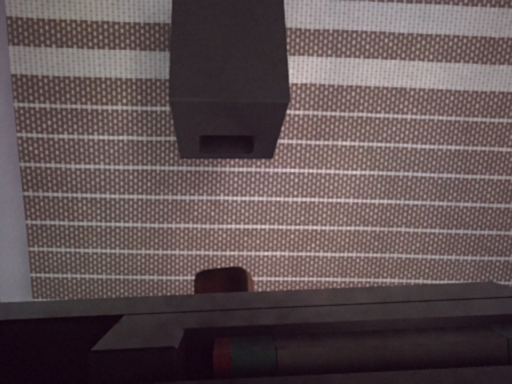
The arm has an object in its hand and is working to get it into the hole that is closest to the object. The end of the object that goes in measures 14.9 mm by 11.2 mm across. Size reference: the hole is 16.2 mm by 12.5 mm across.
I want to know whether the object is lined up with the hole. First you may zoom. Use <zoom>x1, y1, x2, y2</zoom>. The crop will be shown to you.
<zoom>70, 100, 280, 310</zoom>
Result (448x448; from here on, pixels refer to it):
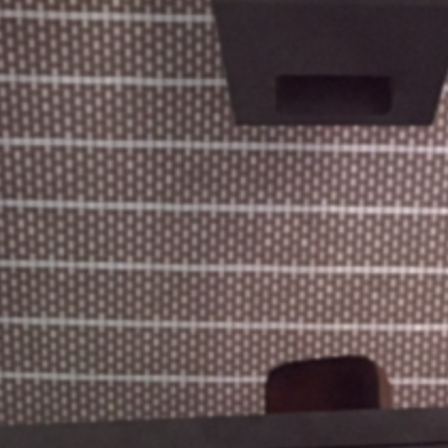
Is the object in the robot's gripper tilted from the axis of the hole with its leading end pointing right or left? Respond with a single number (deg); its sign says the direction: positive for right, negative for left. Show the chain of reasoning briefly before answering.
Leading end at (328, 362)
10 mm back along its center line: (330, 440)
If it were straight, that would be at (329, 441)
The difference has a component of 1.2 px right
At about 7.9 px/mm, that's 1.2 / 7.9 = 0.2 mm
Its tail end leans asin(0.2 / 10) = 1° that way, so its leading end points left
So: -1
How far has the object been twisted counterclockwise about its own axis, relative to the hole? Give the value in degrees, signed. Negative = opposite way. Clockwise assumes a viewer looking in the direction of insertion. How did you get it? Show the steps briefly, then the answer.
Across its leading end, its midline runs from (277, 366) to (380, 357)
Matched to the hole, that would run from (274, 364) to (381, 360)
So it's rolled about 16° counterclockwise
So: 16
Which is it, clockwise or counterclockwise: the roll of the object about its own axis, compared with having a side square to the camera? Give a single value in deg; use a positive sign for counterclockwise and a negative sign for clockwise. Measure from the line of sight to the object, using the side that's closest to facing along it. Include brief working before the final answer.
Across its leading end, its midline runs from (277, 366) to (380, 357)
Square to the camera, that would run from (274, 364) to (381, 360)
So it's rolled about 15° counterclockwise
So: 15
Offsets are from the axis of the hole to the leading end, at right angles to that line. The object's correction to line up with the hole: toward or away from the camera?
Toward
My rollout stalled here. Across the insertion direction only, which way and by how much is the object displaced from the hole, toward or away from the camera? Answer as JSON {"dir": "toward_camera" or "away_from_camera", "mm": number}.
{"dir": "away_from_camera", "mm": 8.3}
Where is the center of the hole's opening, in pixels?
(333, 96)
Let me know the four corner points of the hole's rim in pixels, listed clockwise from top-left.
(271, 74), (397, 75), (390, 115), (274, 114)
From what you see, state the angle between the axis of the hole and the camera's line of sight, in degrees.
65
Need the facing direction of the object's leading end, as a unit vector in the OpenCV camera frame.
[-0.05, -0.94, 0.34]
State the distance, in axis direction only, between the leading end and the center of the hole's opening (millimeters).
34.2
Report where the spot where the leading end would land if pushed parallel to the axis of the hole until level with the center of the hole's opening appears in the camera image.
(326, 120)
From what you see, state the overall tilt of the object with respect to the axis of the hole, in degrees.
1
